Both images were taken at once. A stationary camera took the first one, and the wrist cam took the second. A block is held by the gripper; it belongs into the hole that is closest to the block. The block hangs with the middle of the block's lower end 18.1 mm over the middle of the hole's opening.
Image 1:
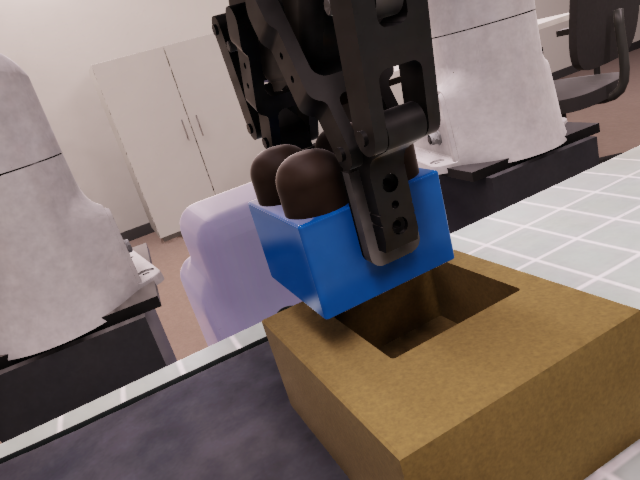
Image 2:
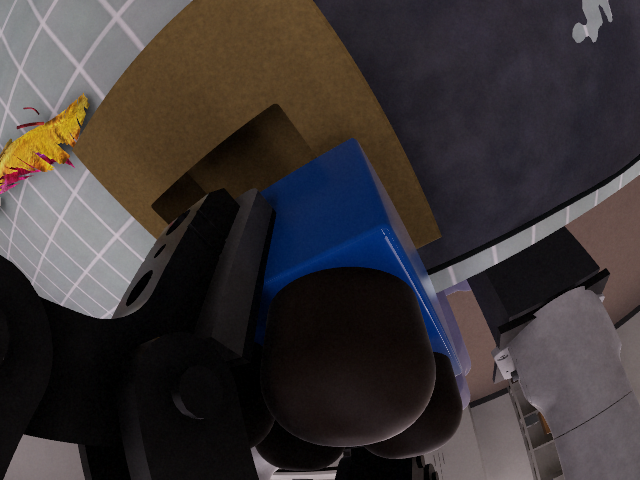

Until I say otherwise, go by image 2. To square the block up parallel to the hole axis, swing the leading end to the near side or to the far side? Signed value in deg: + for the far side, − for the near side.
-1
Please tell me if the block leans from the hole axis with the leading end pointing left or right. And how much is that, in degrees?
1° right
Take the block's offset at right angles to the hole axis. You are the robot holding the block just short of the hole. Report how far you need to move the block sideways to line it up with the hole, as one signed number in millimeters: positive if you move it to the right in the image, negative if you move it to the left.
-21 mm
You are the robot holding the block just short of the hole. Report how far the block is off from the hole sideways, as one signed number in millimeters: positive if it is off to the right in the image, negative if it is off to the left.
+21 mm
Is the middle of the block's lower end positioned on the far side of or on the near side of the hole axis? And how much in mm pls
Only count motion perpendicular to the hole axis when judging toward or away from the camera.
0 mm
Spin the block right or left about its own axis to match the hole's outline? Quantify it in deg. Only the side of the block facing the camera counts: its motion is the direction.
0°
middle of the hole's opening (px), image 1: (412, 298)
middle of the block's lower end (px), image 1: (356, 268)
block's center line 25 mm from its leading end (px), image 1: (343, 216)
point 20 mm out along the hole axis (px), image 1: (402, 257)
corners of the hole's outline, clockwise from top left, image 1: (319, 306), (427, 255), (521, 289), (392, 359)
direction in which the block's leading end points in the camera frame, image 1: [0.26, 0.91, 0.34]
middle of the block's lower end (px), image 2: (316, 264)
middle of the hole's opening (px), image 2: (259, 223)
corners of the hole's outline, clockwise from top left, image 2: (149, 206), (276, 101), (374, 242), (252, 299)
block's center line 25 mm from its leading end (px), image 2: (316, 328)
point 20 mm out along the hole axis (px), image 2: (250, 259)
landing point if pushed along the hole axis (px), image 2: (315, 230)
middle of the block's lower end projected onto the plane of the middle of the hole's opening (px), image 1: (366, 303)
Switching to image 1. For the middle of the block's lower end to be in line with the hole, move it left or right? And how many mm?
20 mm right
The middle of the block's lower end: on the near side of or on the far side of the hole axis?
far side
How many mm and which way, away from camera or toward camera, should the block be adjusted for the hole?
6 mm toward the camera.
